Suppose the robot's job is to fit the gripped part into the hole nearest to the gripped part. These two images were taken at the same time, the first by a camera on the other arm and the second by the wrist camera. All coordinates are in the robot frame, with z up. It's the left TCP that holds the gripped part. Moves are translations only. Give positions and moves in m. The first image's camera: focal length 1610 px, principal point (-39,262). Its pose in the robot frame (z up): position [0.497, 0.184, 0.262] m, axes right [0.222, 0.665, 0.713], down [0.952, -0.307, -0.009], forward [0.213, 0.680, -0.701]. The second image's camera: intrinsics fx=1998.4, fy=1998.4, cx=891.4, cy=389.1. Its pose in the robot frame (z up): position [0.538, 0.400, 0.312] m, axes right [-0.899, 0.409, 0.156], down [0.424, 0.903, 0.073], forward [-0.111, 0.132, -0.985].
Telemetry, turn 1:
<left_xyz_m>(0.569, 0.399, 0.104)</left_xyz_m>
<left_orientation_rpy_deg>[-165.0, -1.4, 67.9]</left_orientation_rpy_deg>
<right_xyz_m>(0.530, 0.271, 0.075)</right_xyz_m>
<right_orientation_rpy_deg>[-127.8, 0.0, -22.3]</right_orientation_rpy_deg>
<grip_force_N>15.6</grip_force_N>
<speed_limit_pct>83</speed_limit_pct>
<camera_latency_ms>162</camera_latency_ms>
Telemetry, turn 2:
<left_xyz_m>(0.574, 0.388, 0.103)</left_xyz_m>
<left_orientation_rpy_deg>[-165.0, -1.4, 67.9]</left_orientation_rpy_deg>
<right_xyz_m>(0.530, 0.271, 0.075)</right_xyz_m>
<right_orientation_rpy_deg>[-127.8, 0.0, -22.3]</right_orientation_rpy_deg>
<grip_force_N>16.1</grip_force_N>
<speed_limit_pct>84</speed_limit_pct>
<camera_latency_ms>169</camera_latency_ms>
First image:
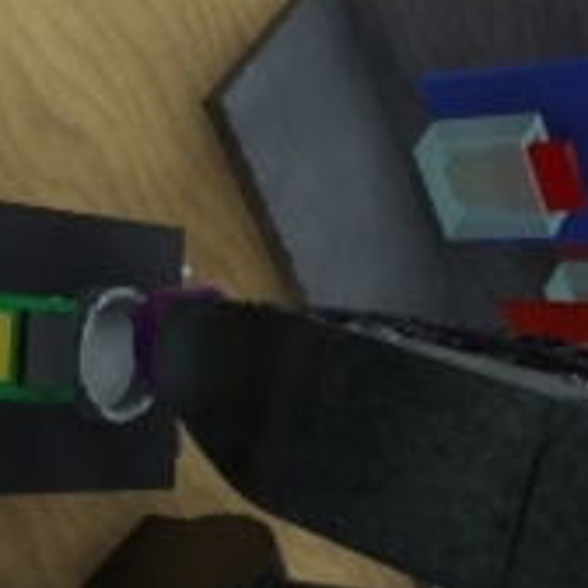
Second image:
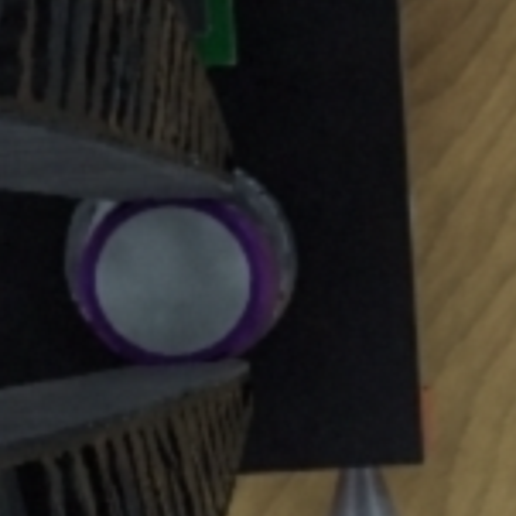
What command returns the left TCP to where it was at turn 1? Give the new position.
(0.569, 0.399, 0.104)
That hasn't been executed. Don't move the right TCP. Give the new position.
(0.530, 0.271, 0.075)
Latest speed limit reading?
84%
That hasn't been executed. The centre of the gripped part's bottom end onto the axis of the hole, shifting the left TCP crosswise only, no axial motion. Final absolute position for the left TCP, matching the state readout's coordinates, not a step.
(0.576, 0.385, 0.103)
